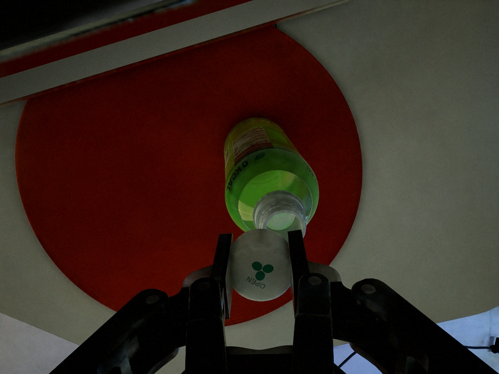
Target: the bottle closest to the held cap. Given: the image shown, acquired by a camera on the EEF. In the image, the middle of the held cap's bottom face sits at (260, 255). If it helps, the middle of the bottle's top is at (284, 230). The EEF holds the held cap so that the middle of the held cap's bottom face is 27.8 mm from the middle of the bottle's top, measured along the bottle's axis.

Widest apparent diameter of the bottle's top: 45 px
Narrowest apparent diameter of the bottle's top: 39 px
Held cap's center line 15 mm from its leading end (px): (260, 271)
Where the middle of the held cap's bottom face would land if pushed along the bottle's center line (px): (256, 231)
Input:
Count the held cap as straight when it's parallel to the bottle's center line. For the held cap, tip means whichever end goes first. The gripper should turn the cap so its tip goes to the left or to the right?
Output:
So the tip goes to the left.
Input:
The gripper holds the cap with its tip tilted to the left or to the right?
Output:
The tip is tilted to the right.
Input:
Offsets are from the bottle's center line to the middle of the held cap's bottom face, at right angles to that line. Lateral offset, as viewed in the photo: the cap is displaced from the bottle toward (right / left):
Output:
Left
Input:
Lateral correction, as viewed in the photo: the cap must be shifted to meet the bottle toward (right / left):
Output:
Right
